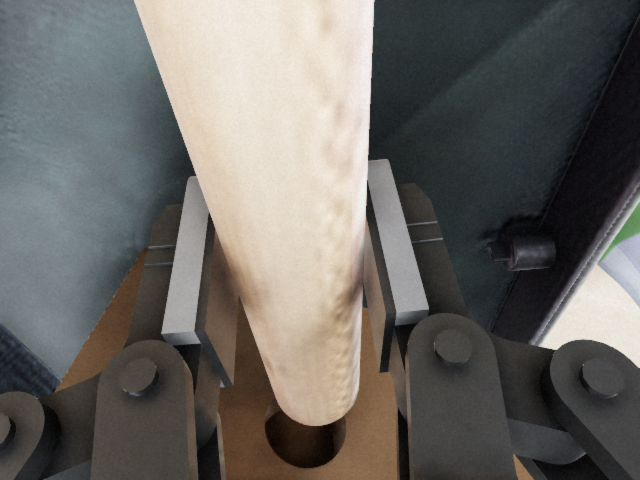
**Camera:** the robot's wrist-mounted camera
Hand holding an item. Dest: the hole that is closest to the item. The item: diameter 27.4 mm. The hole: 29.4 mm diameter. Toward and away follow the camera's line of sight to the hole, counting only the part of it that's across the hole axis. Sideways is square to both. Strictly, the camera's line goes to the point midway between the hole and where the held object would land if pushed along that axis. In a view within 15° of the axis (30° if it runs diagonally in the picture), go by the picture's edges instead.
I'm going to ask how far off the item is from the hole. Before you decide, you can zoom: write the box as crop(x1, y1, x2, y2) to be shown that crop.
crop(210, 140, 550, 480)
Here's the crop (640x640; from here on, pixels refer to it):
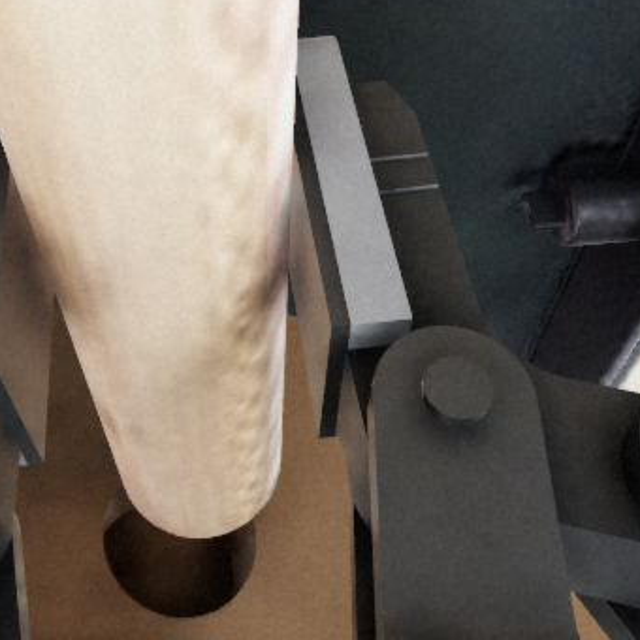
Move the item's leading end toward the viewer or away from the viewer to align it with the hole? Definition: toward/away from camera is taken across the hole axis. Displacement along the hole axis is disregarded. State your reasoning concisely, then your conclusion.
Leading end at (200, 458), hole at (180, 534)
Gap along the axis ≈ 24.4 mm
Pushed straight in, it lands at (177, 512)
Its miss has a component of 18.6 px away from the viewer
Scale that way ≈ 5.14 px/mm
Offset = 18.6 / 5.14 = 3.6 mm
So: toward
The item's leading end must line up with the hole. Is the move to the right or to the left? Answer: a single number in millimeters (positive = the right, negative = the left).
+2.2
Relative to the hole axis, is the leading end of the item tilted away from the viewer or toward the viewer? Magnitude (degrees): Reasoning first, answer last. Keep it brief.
Leading end at (200, 458)
50 mm back along its center line: (178, 311)
If it were straight, that would be at (269, 294)
The difference has a component of 45.7 px toward the viewer
At about 6.31 px/mm, that's 45.7 / 6.31 = 7.2 mm
Its rear end leans asin(7.2 / 50) = 8° that way, so its leading end points away from the viewer
So: away, 8°
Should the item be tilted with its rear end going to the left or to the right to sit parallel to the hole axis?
right
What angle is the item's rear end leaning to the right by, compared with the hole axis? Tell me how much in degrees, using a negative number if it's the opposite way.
-11
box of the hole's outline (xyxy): [103, 460, 256, 617]
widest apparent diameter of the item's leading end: 160 px
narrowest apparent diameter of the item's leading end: 154 px
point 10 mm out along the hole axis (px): (189, 514)
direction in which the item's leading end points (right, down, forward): [0.05, 0.62, 0.78]
